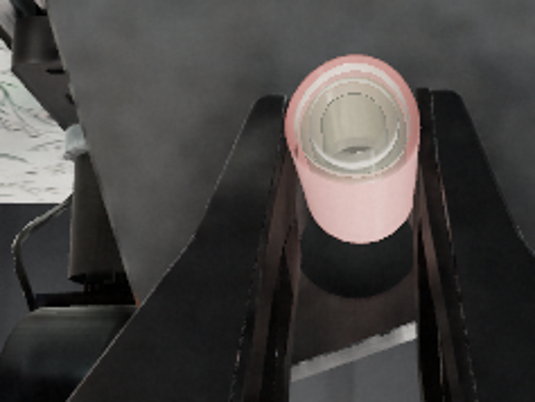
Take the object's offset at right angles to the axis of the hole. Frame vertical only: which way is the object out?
Toward the top
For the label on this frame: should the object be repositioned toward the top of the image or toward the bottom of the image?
Bottom
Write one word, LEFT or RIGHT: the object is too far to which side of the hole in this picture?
RIGHT
